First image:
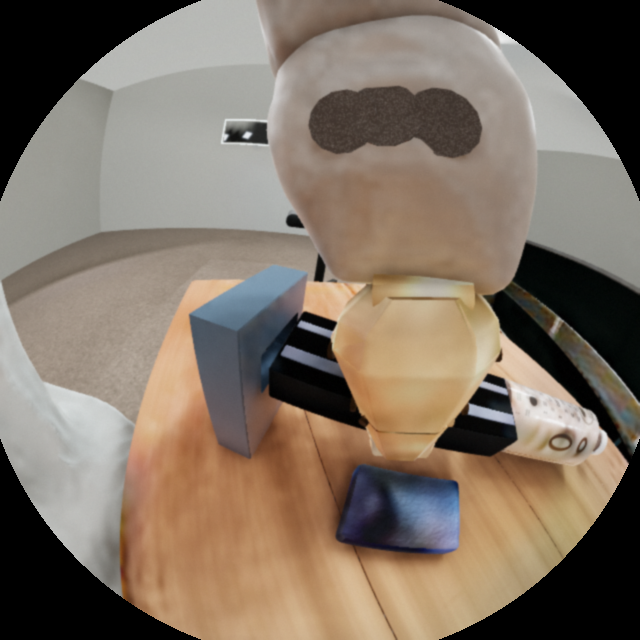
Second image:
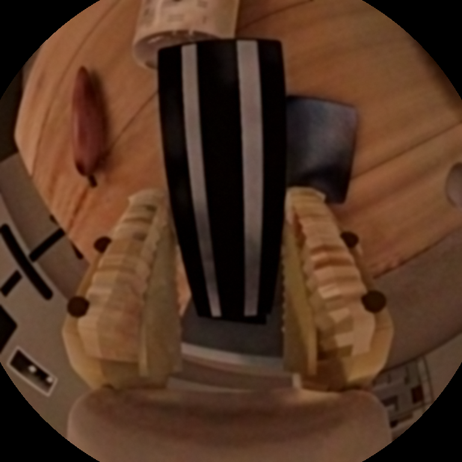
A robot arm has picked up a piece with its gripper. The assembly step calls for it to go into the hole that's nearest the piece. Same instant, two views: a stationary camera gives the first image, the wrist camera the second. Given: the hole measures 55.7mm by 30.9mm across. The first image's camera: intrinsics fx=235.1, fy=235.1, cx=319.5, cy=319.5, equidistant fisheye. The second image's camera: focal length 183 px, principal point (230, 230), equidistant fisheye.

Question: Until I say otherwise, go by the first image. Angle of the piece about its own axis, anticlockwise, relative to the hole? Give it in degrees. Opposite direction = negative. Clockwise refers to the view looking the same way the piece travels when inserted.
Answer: +11

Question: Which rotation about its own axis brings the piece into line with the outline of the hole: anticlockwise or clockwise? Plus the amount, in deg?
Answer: 11° clockwise

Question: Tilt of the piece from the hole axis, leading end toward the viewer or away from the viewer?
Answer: toward
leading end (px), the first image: (286, 351)
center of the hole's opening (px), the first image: (281, 349)
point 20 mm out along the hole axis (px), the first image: (310, 358)
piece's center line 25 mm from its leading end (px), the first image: (323, 364)
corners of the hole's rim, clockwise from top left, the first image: (298, 310), (294, 346), (261, 394), (261, 354)
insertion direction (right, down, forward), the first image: [-0.95, -0.26, 0.16]
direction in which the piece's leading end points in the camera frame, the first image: [-0.94, -0.32, 0.12]
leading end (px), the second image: (234, 302)
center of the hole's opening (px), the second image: (234, 305)
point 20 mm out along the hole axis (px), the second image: (233, 289)
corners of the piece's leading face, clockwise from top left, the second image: (202, 289), (265, 287), (271, 315), (197, 317)
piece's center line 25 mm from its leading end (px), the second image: (232, 280)
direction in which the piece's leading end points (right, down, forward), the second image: [0.05, 0.88, 0.47]
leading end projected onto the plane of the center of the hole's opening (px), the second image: (234, 305)
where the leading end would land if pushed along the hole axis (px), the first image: (280, 349)

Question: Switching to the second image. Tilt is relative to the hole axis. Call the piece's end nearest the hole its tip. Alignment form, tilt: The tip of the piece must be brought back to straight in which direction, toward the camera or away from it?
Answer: The tip must be brought back 4° away from the camera.

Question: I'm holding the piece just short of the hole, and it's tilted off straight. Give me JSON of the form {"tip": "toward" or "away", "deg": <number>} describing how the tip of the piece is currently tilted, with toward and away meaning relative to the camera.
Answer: {"tip": "toward", "deg": 4}
